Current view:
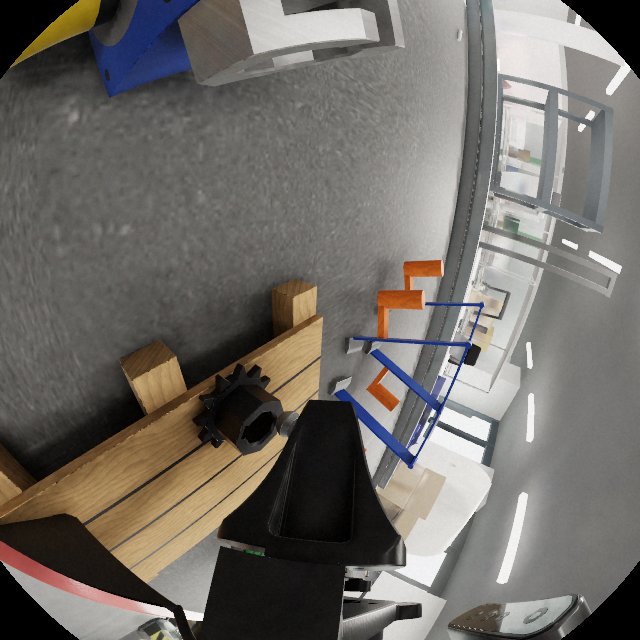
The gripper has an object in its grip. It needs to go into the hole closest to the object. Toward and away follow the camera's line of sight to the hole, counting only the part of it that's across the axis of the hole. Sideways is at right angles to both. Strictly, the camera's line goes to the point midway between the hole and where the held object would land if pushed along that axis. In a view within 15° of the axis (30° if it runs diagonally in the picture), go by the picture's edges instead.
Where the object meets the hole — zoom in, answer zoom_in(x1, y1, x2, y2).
zoom_in(210, 350, 330, 470)
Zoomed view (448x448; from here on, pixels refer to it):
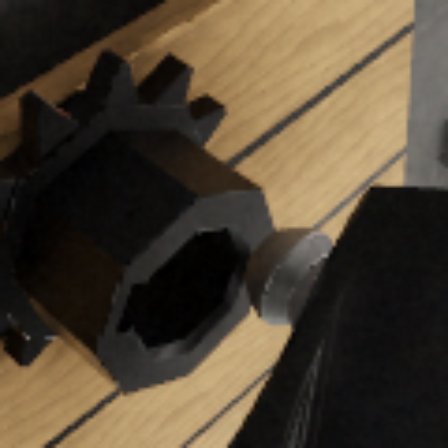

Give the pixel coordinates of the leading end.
[268, 259]

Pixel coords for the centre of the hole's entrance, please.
[185, 296]

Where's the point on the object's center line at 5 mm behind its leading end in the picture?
[293, 276]

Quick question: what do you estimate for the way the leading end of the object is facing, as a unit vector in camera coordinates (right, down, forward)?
[-0.81, -0.32, 0.50]

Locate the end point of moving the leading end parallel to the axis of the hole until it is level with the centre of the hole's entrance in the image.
[238, 238]

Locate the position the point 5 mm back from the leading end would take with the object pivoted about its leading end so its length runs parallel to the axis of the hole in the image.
[293, 277]

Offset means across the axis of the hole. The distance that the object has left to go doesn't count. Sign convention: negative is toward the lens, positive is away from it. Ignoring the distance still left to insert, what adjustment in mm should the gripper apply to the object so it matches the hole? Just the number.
-2.2

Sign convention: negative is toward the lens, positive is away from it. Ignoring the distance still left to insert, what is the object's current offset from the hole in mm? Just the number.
2.2

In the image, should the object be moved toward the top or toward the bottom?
Bottom

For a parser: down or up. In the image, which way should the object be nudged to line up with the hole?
down

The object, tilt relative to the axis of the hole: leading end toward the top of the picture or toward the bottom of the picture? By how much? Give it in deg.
down, 1 degree
